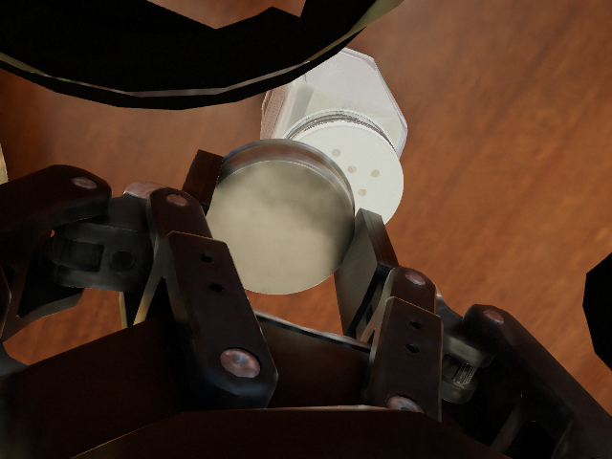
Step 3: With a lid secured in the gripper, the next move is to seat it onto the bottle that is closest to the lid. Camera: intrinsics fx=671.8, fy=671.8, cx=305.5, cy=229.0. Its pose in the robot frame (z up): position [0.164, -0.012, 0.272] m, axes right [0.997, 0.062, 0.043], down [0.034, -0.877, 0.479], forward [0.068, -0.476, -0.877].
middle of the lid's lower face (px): x=277, y=210
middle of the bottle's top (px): x=339, y=188
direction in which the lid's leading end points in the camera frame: [-0.02, -0.47, 0.88]
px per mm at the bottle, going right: 3.3
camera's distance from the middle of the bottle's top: 20.5 cm
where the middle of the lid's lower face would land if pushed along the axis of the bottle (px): x=276, y=191
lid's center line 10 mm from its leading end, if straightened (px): x=277, y=227
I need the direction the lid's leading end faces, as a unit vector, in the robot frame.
[0.02, -0.01, -1.00]
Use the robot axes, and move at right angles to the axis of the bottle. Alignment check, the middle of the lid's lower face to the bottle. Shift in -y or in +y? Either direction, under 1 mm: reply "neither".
+y
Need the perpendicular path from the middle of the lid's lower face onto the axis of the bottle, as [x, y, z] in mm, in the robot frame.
[19.0, 1.9, 0.0]
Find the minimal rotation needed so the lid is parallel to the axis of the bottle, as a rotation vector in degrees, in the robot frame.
[0, 1, 0]
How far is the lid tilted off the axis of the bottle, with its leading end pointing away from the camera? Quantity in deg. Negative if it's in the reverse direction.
+1
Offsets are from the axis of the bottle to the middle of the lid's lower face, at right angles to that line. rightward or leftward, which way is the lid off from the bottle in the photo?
leftward
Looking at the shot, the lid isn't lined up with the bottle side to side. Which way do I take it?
Right
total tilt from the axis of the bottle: 1°
